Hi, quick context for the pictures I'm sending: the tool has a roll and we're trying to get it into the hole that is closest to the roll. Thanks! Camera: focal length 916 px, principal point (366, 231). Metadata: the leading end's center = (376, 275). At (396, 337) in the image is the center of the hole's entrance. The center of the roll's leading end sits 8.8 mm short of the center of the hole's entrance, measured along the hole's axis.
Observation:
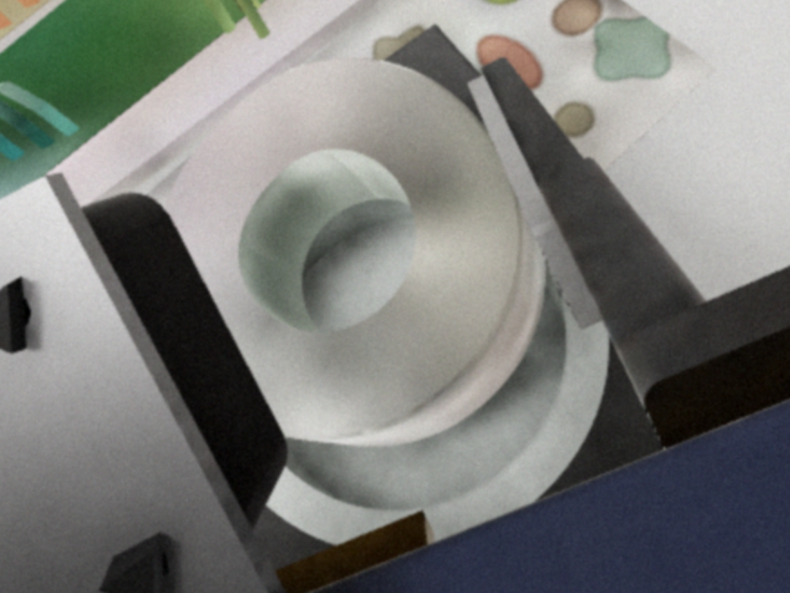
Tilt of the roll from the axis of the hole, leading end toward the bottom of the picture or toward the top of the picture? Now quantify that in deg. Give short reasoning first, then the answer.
Leading end at (376, 275)
20 mm back along its center line: (342, 252)
If it were straight, that would be at (350, 239)
The difference has a component of 11.8 px toward the bottom of the picture
At about 5.23 px/mm, that's 11.8 / 5.23 = 2.3 mm
Its rear end leans asin(2.3 / 20) = 7° that way, so its leading end points toward the top of the picture
Final answer: up, 7 degrees

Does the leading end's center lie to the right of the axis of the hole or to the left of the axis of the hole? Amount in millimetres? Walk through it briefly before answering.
Leading end at (376, 275), hole at (396, 337)
Gap along the axis ≈ 8.8 mm
Pushed straight in, it lands at (386, 289)
Its miss has a component of 9.2 px to the left
Scale that way ≈ 4.8 px/mm
Offset = 9.2 / 4.8 = 1.9 mm
Final answer: left, 1.9 mm

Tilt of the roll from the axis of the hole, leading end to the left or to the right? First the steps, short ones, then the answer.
Leading end at (376, 275)
20 mm back along its center line: (342, 252)
If it were straight, that would be at (350, 239)
The difference has a component of 8.2 px to the left
At about 5.45 px/mm, that's 8.2 / 5.45 = 1.5 mm
Its rear end leans asin(1.5 / 20) = 4° that way, so its leading end points to the right
Final answer: right

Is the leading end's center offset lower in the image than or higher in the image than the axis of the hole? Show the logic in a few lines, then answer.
Leading end at (376, 275), hole at (396, 337)
Gap along the axis ≈ 8.8 mm
Pushed straight in, it lands at (386, 289)
Its miss has a component of 49.0 px toward the top of the picture
Scale that way ≈ 4.7 px/mm
Offset = 49.0 / 4.7 = 10.4 mm
Final answer: higher

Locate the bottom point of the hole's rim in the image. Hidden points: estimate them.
(398, 511)

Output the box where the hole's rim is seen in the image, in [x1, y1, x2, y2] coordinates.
[239, 186, 565, 509]

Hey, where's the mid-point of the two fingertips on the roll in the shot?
(314, 208)

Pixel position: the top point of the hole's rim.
(394, 186)

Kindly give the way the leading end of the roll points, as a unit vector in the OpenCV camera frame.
[0.31, 0.25, 0.92]

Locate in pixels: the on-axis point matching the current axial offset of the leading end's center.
(386, 325)
